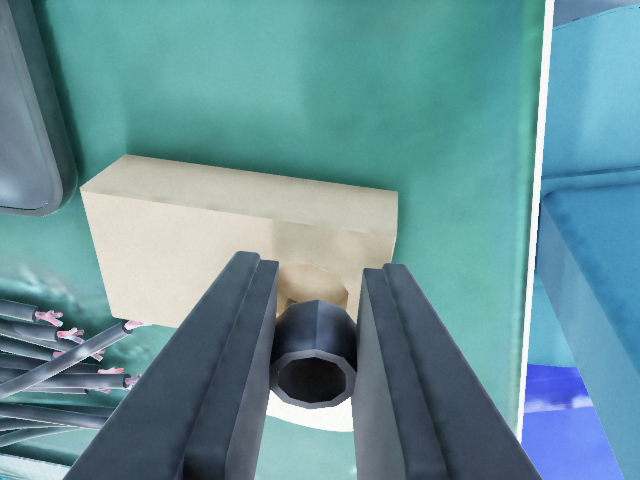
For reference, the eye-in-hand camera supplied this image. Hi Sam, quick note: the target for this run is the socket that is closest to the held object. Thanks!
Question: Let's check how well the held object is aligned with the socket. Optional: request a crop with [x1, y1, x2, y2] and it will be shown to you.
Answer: [260, 180, 480, 400]
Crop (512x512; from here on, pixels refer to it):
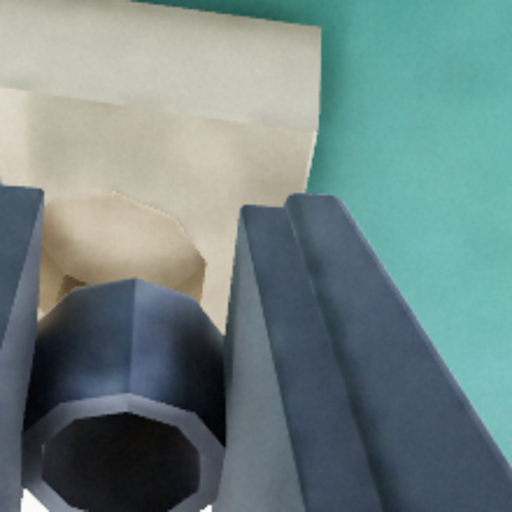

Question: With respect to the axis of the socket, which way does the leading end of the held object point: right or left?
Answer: Left

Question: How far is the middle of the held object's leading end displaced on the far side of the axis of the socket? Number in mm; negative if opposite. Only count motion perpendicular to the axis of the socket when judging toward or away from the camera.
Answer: -3.1

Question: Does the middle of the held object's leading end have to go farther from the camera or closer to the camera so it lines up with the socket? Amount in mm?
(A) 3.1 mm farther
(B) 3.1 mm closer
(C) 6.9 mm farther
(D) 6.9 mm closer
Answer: A
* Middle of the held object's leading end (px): (128, 350)
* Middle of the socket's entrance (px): (108, 271)
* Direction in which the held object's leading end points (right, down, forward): [0.03, -0.56, 0.83]
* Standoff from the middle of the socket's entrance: 11.5 mm
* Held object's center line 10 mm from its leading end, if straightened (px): (103, 455)
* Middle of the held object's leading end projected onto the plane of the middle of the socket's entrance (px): (151, 253)
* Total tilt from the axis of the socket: 7 deg
